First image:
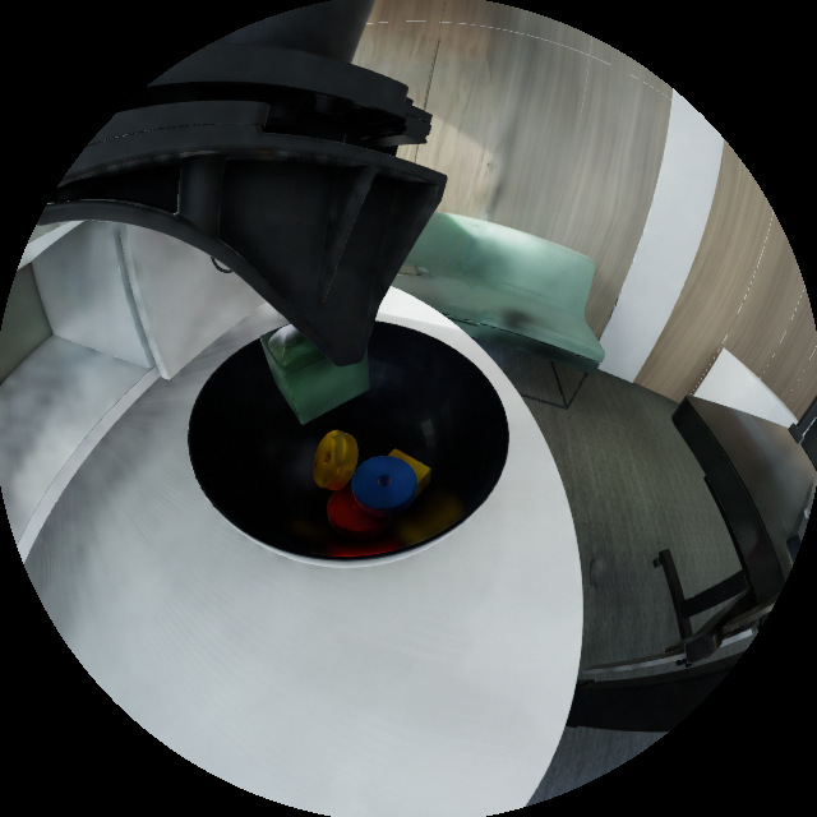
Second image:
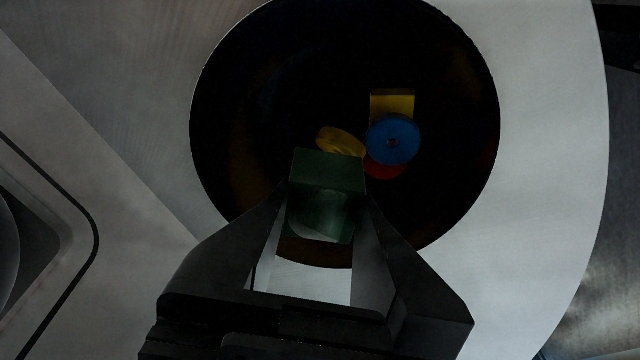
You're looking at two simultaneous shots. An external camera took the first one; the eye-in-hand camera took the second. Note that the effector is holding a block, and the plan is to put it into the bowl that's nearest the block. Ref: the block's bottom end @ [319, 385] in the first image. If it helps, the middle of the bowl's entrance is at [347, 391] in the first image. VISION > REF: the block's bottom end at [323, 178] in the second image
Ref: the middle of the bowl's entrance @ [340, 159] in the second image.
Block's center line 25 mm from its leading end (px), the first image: [311, 345]
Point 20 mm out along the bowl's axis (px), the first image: [347, 359]
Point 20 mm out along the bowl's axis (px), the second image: [341, 177]
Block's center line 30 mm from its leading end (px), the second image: [321, 215]
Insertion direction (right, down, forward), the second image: [0.04, -0.51, 0.86]
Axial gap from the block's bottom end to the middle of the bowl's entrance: 3.7 mm
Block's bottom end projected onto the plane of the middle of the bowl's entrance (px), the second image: [323, 175]
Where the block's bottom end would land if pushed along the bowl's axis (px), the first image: [320, 391]

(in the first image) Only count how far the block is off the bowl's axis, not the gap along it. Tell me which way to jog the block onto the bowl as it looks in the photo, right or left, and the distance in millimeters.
Right, 14.2 millimeters

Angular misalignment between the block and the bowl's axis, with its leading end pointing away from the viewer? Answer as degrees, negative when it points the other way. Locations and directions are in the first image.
5

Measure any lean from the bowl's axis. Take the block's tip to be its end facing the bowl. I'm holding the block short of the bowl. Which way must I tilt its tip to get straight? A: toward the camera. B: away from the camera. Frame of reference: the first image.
A

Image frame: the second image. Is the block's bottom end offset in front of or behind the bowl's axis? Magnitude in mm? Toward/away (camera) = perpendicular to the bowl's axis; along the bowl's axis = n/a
Behind, 10.4 mm

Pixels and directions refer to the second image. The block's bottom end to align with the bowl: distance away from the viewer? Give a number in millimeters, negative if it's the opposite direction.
-10.4

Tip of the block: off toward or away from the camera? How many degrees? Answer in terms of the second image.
Toward, 8°

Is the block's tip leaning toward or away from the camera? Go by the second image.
It's leaning toward the camera.
